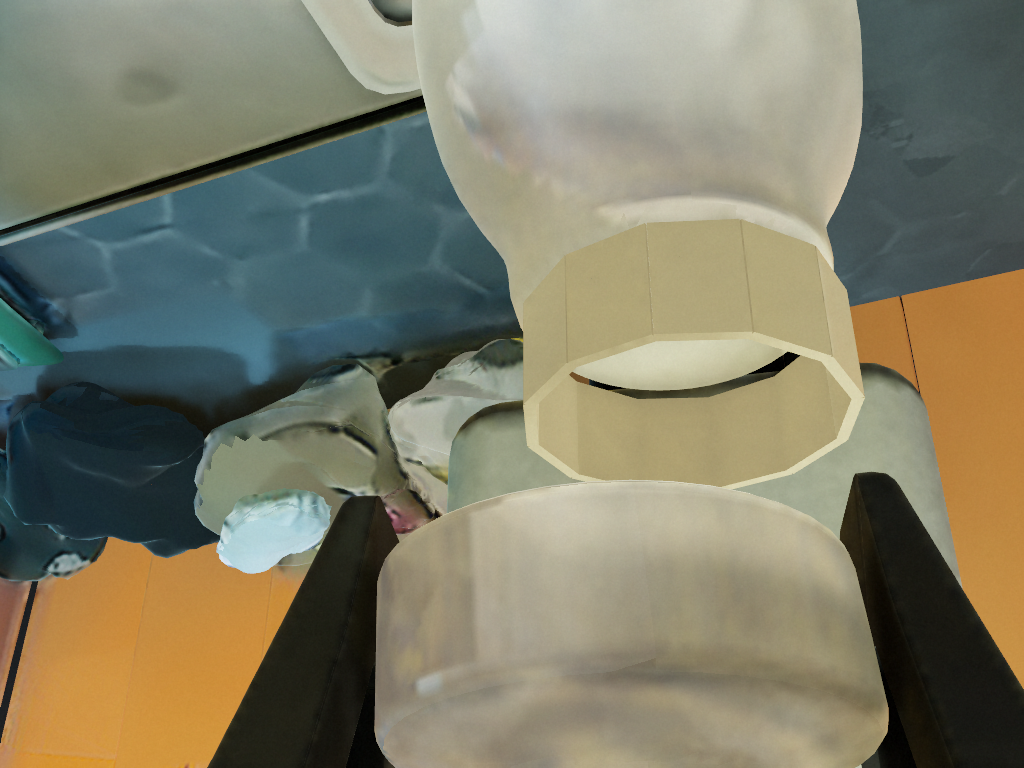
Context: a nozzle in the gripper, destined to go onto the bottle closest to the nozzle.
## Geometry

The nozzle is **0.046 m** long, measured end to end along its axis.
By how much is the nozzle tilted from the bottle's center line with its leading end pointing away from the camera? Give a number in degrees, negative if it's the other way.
1
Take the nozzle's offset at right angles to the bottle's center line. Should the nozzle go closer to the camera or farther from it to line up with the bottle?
Farther
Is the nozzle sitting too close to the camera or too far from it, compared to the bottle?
Too close
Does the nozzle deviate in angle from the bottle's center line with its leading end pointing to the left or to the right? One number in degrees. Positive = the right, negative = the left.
1
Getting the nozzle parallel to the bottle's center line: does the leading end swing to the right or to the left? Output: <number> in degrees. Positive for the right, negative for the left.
-1
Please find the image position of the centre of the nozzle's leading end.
(612, 577)
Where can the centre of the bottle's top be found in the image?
(689, 422)
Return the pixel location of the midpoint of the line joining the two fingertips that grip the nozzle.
(614, 510)
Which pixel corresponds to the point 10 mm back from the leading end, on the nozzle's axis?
(614, 681)
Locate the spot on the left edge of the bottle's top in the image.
(522, 431)
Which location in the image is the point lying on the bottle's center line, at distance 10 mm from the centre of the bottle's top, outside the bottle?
(696, 501)
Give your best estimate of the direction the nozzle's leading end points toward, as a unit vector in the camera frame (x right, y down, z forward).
[0.02, -0.85, 0.53]
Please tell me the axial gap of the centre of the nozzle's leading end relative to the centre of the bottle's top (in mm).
25
